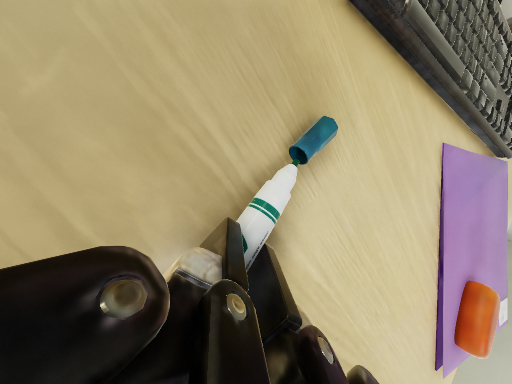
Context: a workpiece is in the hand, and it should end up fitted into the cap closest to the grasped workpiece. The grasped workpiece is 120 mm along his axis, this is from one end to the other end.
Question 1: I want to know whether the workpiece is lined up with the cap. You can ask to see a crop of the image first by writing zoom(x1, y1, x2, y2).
zoom(250, 110, 350, 210)
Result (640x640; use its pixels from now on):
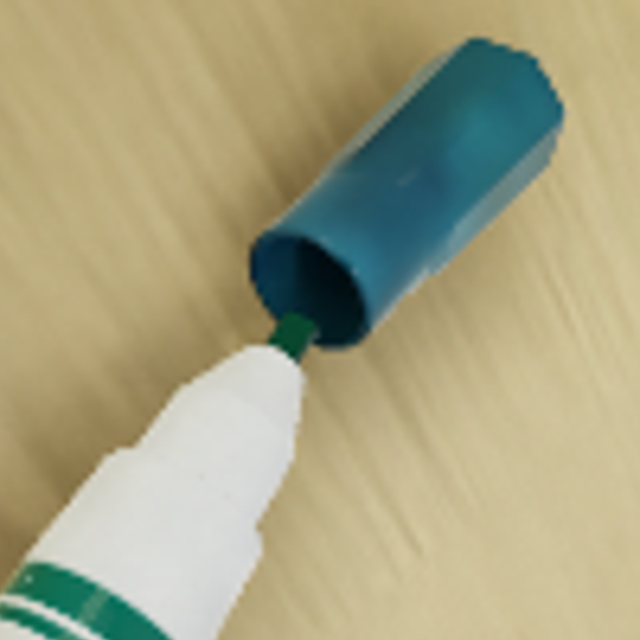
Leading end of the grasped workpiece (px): (307, 317)
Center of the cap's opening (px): (307, 292)
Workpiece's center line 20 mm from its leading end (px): (203, 475)
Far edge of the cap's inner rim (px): (279, 320)
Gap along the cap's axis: 3.6 mm
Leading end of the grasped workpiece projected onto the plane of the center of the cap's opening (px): (330, 295)
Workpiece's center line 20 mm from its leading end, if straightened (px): (173, 452)

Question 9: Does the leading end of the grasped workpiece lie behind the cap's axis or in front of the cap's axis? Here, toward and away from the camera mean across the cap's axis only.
In front

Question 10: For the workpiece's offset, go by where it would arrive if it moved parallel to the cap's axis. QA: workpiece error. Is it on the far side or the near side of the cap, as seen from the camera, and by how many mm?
Near side, 2.2 mm

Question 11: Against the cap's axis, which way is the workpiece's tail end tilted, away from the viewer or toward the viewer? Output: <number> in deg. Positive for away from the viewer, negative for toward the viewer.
-1

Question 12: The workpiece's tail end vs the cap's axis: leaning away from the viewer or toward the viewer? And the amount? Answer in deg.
1° toward

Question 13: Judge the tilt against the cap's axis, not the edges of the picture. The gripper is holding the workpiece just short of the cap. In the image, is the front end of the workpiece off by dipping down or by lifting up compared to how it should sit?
up
